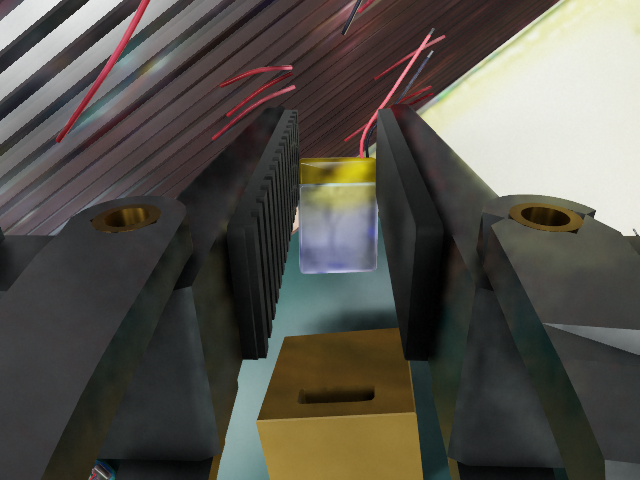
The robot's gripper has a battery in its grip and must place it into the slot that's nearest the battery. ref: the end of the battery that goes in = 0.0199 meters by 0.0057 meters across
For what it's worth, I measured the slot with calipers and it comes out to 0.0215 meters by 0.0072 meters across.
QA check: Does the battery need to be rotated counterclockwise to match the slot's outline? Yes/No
No

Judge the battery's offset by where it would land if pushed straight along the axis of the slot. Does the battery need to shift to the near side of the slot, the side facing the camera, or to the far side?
near

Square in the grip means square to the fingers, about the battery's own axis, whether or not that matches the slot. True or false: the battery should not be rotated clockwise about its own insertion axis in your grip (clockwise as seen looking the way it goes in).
False

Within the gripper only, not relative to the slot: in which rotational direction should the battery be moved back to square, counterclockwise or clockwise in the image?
Clockwise

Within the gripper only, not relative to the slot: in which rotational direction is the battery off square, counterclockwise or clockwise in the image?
Counterclockwise

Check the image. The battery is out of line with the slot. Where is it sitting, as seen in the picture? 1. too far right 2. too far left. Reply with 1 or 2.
1

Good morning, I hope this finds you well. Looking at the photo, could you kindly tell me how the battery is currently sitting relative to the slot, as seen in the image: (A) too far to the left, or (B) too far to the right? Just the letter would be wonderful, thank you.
B

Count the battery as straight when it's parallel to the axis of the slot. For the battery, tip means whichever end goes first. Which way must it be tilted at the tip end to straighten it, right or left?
right

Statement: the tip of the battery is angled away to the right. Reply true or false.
false

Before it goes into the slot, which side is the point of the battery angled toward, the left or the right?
It's angled toward the left.

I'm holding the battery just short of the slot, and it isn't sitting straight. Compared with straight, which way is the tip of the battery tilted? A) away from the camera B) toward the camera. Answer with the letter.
B

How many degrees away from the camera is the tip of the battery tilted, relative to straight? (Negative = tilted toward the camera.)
-4°

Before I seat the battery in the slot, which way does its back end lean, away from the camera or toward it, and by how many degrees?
Away from the camera, by 4 degrees.
